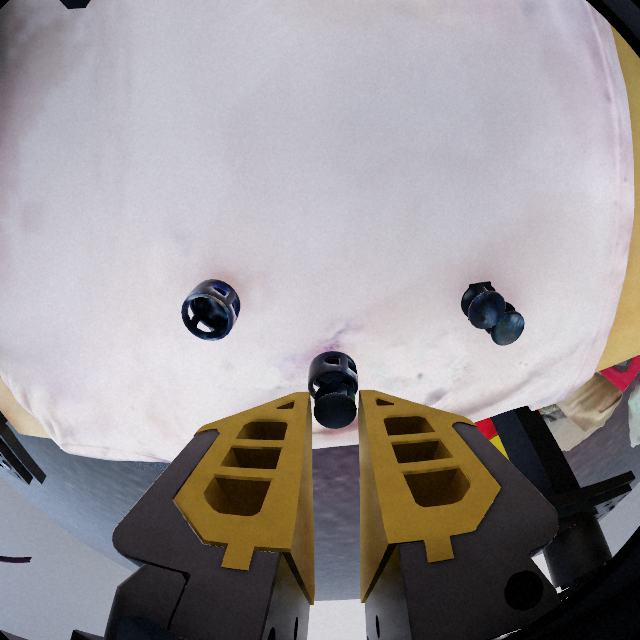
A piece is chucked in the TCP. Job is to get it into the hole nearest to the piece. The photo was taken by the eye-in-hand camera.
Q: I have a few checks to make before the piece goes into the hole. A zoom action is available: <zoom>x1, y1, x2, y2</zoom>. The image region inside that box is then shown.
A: <zoom>280, 340, 380, 440</zoom>
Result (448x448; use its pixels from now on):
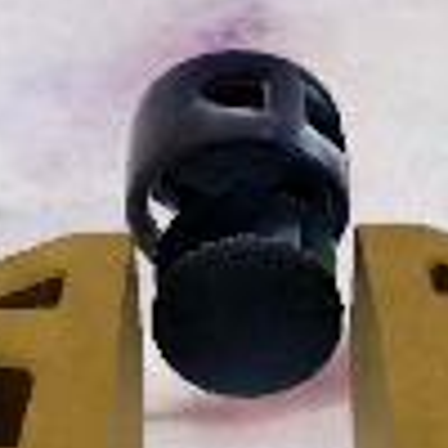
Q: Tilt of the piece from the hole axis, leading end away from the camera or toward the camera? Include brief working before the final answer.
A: Leading end at [245, 264]
10 mm back along its center line: [248, 349]
If it were straight, that would be at [247, 370]
The difference has a component of 18.8 px toward the camera
At about 9.69 px/mm, that's 18.8 / 9.69 = 1.9 mm
Its back end leans asin(1.9 / 10) = 11° that way, so its leading end points away from the camera
Answer: Away
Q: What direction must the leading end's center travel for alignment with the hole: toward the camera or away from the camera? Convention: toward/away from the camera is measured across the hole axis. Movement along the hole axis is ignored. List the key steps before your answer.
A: Leading end at [245, 264], hole at [238, 220]
Gap along the axis ≈ 1.9 mm
Pushed straight in, it lands at [244, 246]
Its miss has a component of 25.6 px away from the camera
Scale that way ≈ 9.87 px/mm
Offset = 25.6 / 9.87 = 2.6 mm
Answer: Toward
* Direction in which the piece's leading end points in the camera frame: [0.02, -0.34, 0.94]
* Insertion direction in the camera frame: [0.02, -0.51, 0.86]
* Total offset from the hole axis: 2.6 mm
